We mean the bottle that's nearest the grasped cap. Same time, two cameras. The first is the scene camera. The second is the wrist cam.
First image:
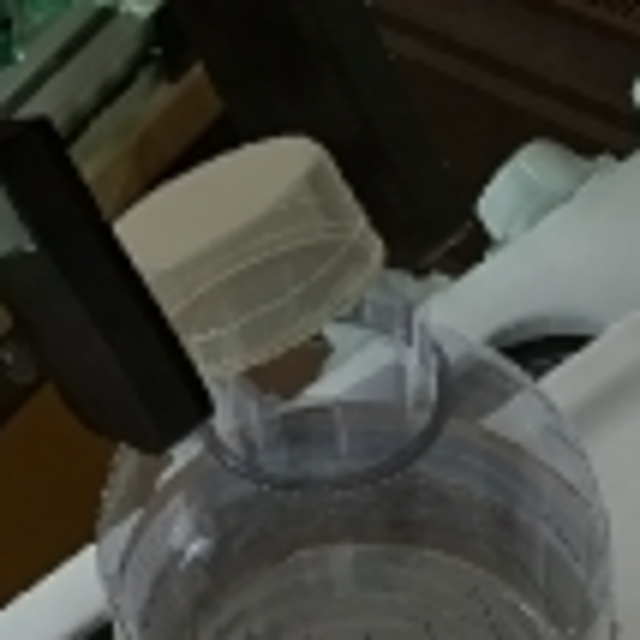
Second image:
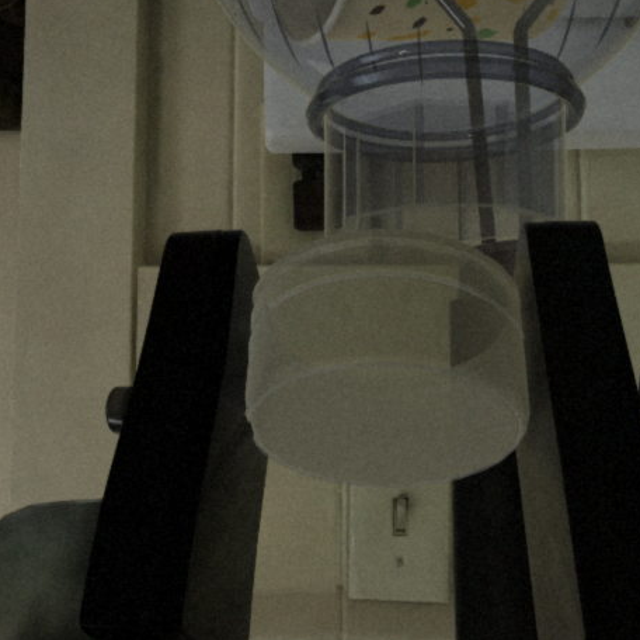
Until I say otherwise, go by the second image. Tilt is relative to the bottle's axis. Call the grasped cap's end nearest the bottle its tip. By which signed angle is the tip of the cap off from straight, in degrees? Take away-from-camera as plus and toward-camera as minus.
+31°
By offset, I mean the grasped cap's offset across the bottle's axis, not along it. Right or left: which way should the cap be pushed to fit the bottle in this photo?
It should be pushed to the right.
